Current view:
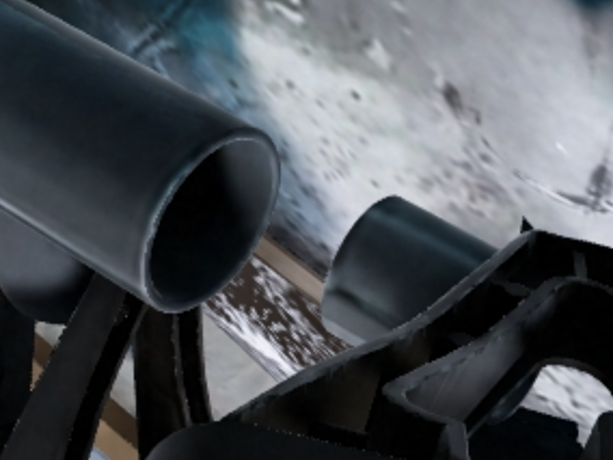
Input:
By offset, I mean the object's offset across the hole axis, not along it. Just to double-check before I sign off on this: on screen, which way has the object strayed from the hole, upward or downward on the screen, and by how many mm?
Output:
Upward, 5.1 mm
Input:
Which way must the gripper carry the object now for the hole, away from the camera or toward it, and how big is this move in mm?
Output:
Away from the camera, 4.9 mm.
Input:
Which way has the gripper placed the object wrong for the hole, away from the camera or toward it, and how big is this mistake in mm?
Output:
Toward the camera, 4.9 mm.
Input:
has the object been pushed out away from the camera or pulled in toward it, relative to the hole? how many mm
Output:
pulled in toward the camera, 4.9 mm
